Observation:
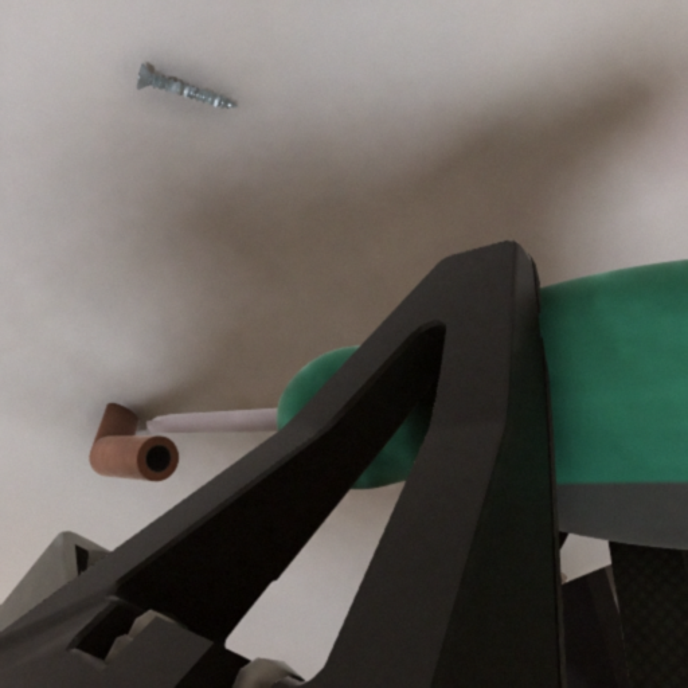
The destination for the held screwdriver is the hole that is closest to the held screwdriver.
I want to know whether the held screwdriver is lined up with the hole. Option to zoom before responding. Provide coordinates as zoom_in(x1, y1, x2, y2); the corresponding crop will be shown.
zoom_in(60, 340, 220, 500)
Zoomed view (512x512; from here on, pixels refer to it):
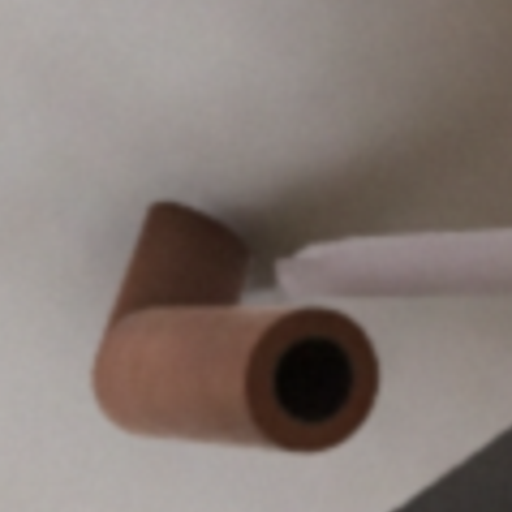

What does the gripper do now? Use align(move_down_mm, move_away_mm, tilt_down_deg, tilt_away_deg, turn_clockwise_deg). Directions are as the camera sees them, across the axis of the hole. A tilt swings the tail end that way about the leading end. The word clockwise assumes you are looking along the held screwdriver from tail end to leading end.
align(10.0, 12.4, 0, 0, 0)

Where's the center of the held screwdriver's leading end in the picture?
[279, 270]

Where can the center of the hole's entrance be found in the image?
[313, 379]

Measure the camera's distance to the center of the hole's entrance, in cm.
22.9 cm

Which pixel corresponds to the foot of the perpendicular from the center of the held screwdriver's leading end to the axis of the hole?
[403, 383]

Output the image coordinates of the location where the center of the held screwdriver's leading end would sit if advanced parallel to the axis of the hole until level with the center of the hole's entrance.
[195, 274]

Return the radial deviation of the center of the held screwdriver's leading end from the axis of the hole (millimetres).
16 mm
